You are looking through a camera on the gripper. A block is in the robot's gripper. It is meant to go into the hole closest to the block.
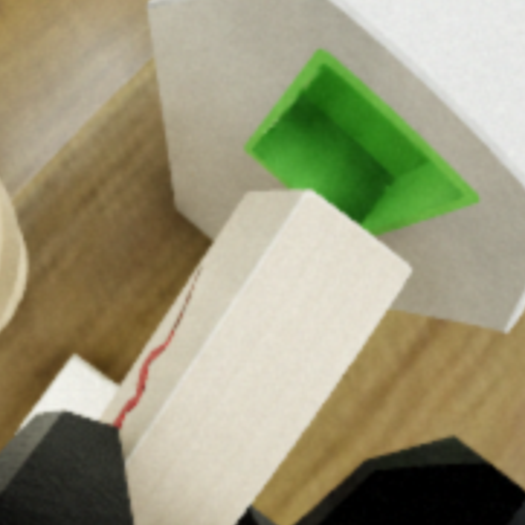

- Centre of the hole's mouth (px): [340, 167]
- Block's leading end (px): [320, 222]
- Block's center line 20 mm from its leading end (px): [233, 352]
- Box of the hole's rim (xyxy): [250, 61, 466, 238]
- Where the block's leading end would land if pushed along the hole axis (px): [346, 190]
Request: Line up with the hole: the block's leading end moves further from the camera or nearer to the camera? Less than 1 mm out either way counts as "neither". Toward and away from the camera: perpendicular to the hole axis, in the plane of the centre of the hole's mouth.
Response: Nearer
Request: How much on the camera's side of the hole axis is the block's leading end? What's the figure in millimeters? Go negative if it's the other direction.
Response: -5
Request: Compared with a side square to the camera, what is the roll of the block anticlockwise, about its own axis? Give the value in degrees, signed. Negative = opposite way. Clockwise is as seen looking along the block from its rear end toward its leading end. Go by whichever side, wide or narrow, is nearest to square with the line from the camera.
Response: -16
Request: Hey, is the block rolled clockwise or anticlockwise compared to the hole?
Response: Clockwise
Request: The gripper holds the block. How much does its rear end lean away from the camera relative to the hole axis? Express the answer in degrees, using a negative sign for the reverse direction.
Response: 10
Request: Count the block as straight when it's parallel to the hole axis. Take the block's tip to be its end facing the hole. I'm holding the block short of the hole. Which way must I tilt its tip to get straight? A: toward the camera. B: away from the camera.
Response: B
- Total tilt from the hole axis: 12°
